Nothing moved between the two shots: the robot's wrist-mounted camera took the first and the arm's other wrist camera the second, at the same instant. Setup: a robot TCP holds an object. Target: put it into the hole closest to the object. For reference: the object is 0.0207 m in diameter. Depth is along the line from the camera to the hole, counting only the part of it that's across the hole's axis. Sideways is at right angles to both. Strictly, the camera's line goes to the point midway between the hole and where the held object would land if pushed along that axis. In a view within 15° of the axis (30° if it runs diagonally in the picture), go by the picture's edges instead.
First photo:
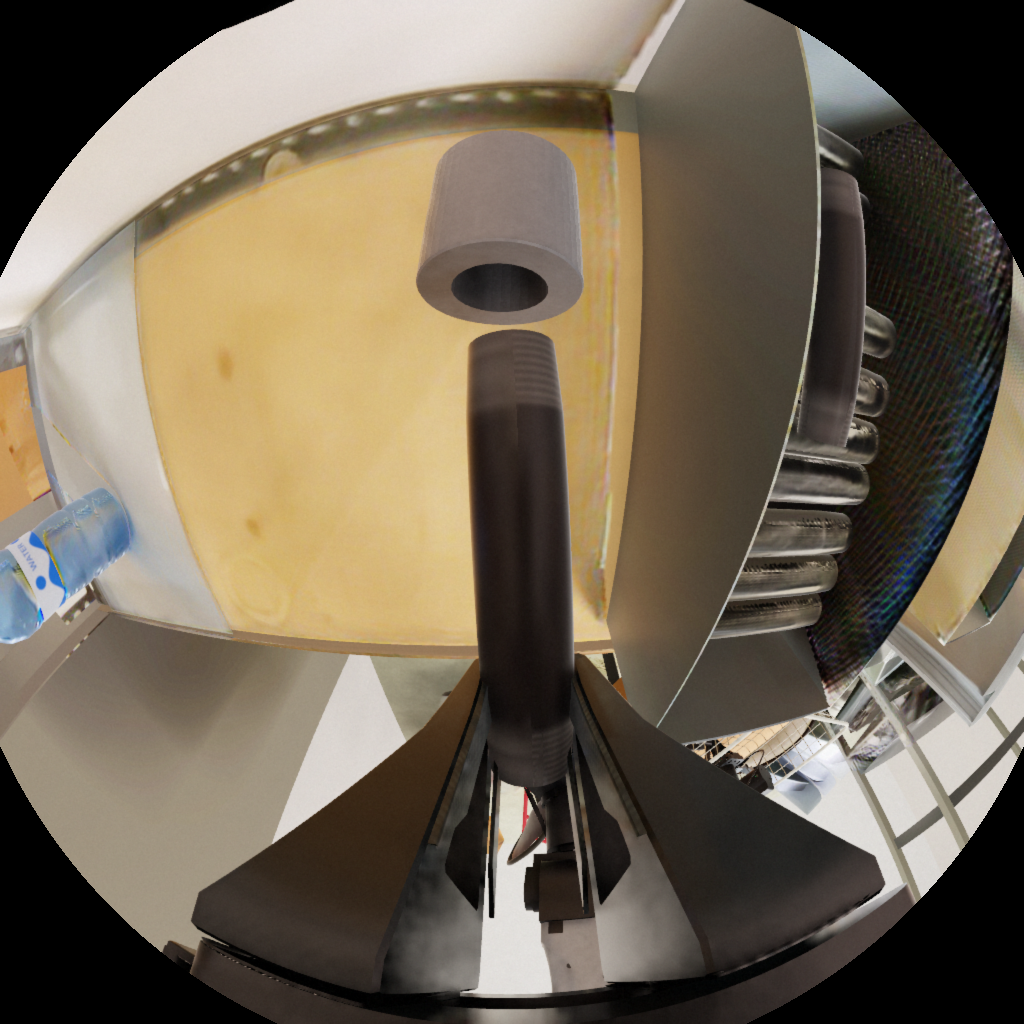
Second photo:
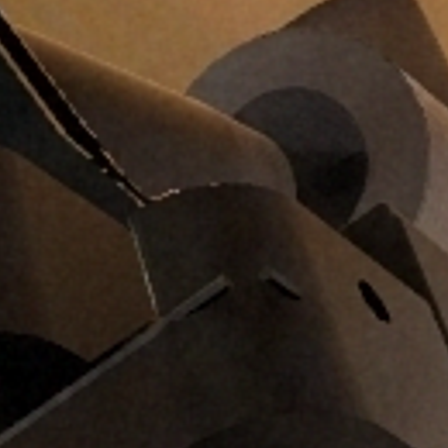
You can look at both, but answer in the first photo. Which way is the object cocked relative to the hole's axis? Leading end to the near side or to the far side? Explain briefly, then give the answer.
Leading end at [511, 348]
50 mm back along its center line: [522, 577]
If it were straight, that would be at [504, 576]
The difference has a component of 1.3 px to the near side
At about 0.89 px/mm, that's 1.3 / 0.89 = 1.5 mm
Its tail end leans asin(1.5 / 50) = 2° that way, so its leading end points to the far side
=> far side

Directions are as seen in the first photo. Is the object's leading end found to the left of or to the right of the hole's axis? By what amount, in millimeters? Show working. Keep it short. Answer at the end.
Leading end at [511, 348], hole at [499, 290]
Gap along the axis ≈ 20.8 mm
Pushed straight in, it lands at [513, 273]
Its miss has a component of 13.3 px right
Scale that way ≈ 4.03 px/mm
Offset = 13.3 / 4.03 = 3.3 mm
=> 3.3 mm right

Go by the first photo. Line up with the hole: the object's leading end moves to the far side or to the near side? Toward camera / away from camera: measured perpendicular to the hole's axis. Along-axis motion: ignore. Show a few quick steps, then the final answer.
The first photo: leading end at [511, 348], hole at [499, 290]
The second photo: leading end at [229, 200], hole at [285, 171]
Let g be the gap along the axis, d the offset away from the first photo's camera, and s the offset to the right in the first photo
s ≈ 3.3 mm
In the first photo it looks 13.3 mm out along the axis: 0.85 g + 0.52 d - 0.01 s = 13.3
In the second photo it looks 7.1 mm across the axis (down is positive): -0.5 d + 0.86 s = 7.1
Solving: g = 20.9 mm, d = -8.5 mm
=> far side
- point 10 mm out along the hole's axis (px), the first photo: [498, 322]
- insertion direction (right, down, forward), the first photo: [0.03, -1.00, -0.02]
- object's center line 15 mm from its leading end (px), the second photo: [173, 181]
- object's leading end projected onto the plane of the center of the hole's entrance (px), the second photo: [289, 232]

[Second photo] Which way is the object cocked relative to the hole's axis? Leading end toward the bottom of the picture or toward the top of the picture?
up

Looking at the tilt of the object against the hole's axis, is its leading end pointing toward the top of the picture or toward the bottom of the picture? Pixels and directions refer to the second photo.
up

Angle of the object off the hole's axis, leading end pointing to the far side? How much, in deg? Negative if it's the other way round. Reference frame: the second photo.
-1
